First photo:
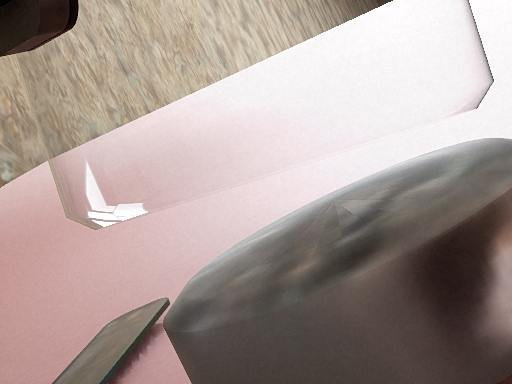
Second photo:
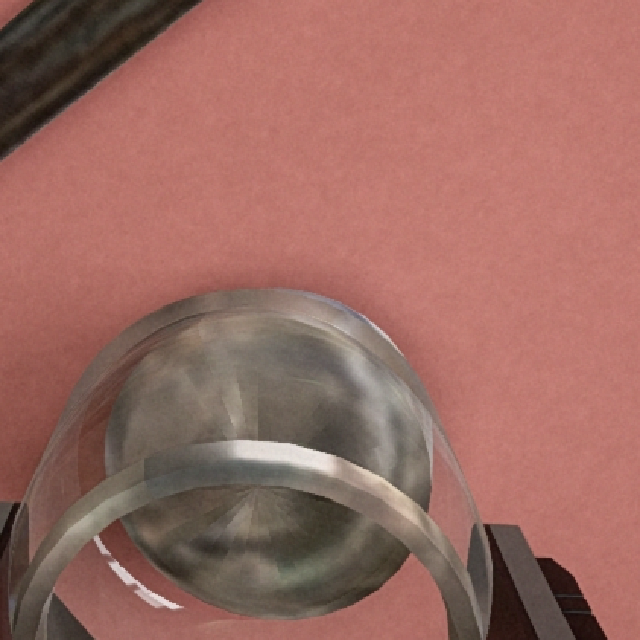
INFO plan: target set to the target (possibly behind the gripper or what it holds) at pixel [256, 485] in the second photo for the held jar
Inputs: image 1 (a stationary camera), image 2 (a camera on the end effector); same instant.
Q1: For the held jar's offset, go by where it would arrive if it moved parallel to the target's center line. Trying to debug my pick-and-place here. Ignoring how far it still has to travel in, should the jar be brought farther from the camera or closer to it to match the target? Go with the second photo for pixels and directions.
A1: Farther
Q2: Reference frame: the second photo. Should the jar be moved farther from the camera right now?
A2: Yes
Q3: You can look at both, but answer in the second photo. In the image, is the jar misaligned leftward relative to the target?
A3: Yes
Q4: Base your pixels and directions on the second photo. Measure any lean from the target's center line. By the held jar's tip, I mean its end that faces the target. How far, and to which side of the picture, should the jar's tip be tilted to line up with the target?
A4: 9.7° to the right
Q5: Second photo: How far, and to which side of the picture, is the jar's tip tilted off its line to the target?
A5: 9.7° to the left
